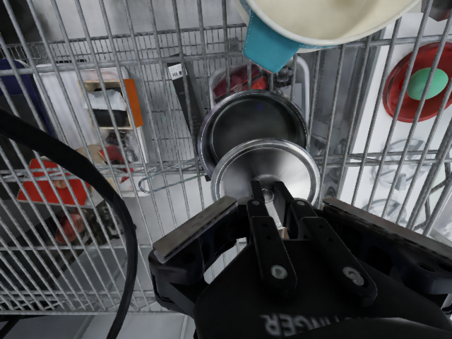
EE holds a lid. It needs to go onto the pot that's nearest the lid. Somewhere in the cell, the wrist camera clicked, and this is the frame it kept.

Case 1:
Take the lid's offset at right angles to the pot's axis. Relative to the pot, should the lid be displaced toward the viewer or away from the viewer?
Toward the viewer
